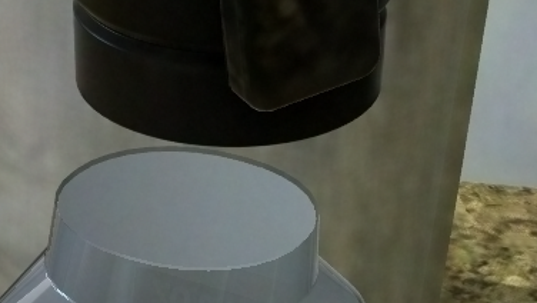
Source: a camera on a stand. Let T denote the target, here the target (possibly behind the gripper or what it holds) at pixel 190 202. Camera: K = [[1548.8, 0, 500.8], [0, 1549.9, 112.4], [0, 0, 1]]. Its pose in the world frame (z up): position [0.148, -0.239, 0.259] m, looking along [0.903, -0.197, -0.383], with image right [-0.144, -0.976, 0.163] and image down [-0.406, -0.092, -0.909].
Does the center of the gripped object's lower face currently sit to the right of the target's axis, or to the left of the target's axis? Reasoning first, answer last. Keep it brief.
Lower end at [231, 78], target at [190, 202]
Gap along the axis ≈ 22.2 mm
Pushed straight on, it lands at [218, 203]
Its miss has a component of 28.1 px to the right
Scale that way ≈ 6.26 px/mm
Offset = 28.1 / 6.26 = 4.5 mm
Final answer: right
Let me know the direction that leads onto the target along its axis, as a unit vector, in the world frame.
[0.00, 0.00, -1.00]
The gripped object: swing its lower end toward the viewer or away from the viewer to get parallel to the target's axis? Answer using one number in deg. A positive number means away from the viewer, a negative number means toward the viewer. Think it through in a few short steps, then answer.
If it were straight, the gripped object would be seen about 67° from end-on
It's seen about 64° from end-on
Its tail end leans 67 - 64 = 3° toward the viewer, so its lower end points away from the viewer
Final answer: -3
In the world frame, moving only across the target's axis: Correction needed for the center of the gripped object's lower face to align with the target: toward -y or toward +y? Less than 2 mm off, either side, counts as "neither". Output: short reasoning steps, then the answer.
Move to the right ≈ -4.5 mm, along [-0.02, -1.00, 0.00]
Move away from the viewer ≈ -0.6 mm, along [1.00, -0.02, 0.00]
y: -4.5 × -1.0 + -0.6 × -0.02 = 4.5 mm
Final answer: +y
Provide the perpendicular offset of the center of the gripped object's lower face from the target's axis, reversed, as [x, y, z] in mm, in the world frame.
[-0.5, 4.5, 0.0]
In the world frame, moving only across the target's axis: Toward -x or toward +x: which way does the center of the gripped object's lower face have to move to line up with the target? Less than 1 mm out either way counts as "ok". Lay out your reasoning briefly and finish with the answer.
Move to the right ≈ -4.5 mm, along [-0.02, -1.00, 0.00]
Move away from the viewer ≈ -0.6 mm, along [1.00, -0.02, 0.00]
x: -4.5 × -0.02 + -0.6 × 1.0 = -0.5 mm
Final answer: ok
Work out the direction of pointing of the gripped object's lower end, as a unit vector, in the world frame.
[0.05, -0.08, -1.00]
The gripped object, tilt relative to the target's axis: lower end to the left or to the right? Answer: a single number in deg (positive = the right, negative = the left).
+4
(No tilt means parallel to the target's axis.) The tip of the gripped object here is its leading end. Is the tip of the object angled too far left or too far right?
Too far right
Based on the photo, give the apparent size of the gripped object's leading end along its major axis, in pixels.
306 px
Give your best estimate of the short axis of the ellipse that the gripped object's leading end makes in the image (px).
131 px
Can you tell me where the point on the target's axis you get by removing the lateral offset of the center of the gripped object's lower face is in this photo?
[202, 76]
